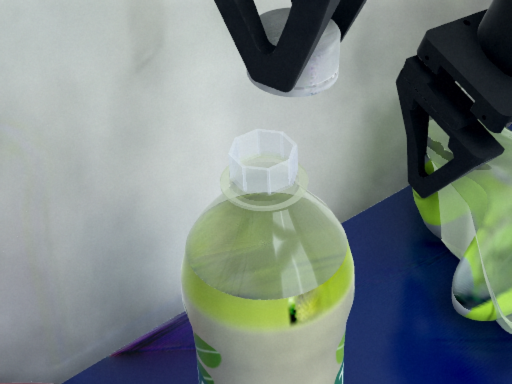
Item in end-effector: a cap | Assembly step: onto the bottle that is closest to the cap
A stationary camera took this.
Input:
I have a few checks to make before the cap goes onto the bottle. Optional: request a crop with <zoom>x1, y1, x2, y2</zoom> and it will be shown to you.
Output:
<zoom>180, 0, 410, 230</zoom>
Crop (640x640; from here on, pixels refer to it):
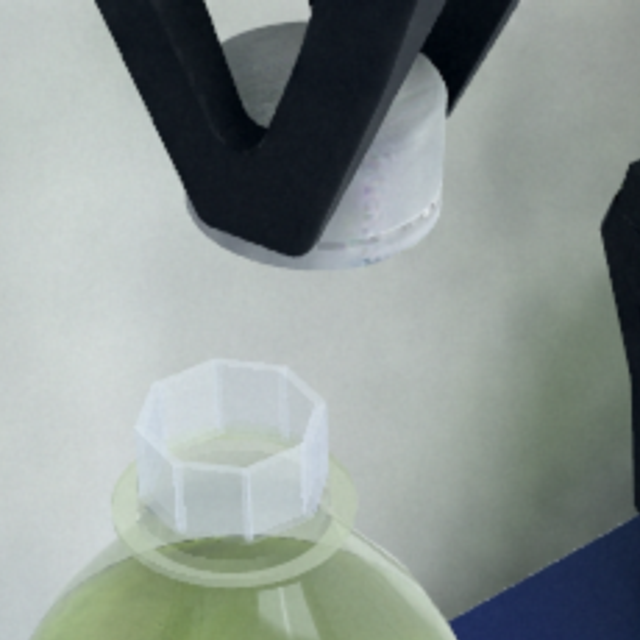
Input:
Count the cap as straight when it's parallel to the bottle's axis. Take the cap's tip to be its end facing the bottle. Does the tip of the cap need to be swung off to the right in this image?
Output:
Yes.
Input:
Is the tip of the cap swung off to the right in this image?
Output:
No.
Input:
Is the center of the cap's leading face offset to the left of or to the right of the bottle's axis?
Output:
Right
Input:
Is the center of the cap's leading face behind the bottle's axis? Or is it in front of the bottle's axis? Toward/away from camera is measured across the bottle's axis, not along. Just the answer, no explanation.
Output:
In front
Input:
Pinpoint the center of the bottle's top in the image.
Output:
(229, 415)
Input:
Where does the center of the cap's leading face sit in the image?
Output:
(312, 196)
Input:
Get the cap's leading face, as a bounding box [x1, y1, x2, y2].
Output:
[184, 126, 440, 270]
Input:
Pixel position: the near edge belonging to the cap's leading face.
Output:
(317, 270)
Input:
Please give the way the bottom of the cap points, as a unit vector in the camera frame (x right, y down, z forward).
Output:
[-0.02, 0.77, 0.64]
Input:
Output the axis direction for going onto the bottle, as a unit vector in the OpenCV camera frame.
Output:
[0.05, 0.77, 0.64]
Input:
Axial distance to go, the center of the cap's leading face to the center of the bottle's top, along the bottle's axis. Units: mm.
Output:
33.7 mm
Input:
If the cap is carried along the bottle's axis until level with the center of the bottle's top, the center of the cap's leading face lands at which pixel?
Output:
(319, 417)
